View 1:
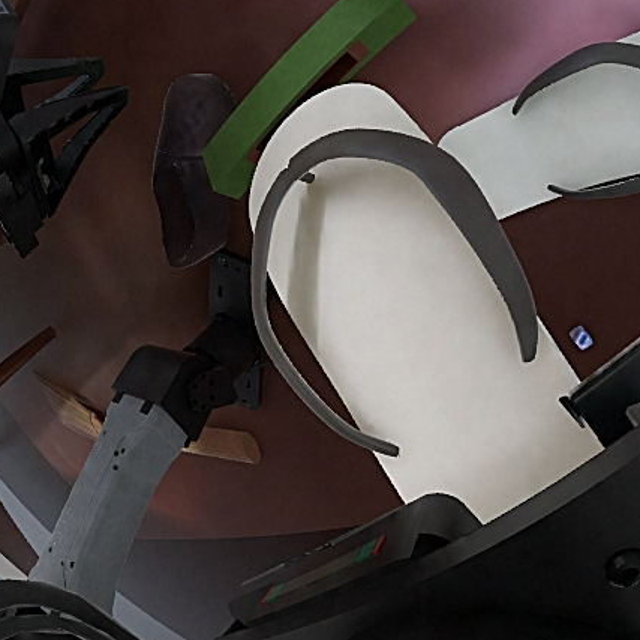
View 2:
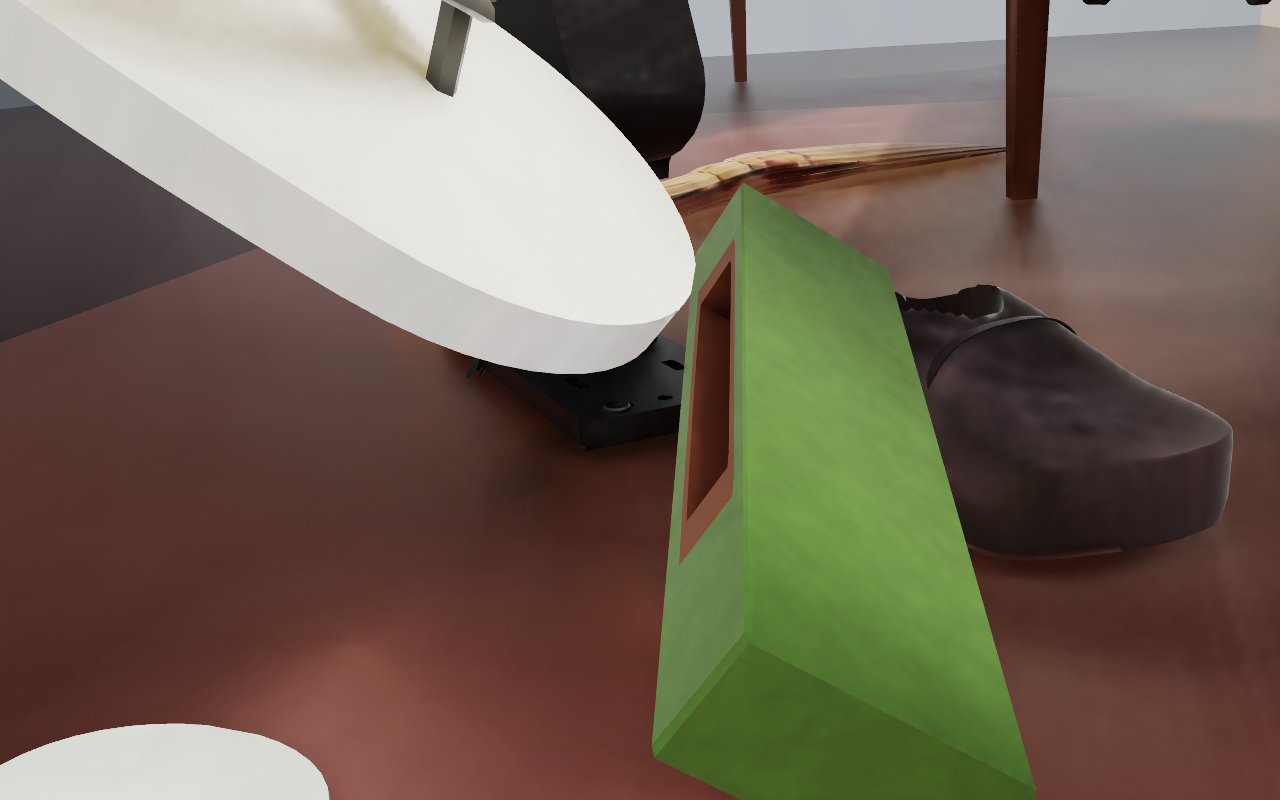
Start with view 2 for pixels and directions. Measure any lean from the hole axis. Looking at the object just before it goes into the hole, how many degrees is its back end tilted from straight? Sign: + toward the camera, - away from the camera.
+3°
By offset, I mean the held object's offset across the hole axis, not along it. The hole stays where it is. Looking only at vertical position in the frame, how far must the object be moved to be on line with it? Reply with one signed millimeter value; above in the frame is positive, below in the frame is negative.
-9 mm
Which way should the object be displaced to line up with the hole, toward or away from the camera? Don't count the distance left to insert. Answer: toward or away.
toward
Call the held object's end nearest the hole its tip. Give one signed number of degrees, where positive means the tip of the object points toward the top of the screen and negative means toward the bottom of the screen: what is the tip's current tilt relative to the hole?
-3
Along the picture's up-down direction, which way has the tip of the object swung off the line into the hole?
Downward
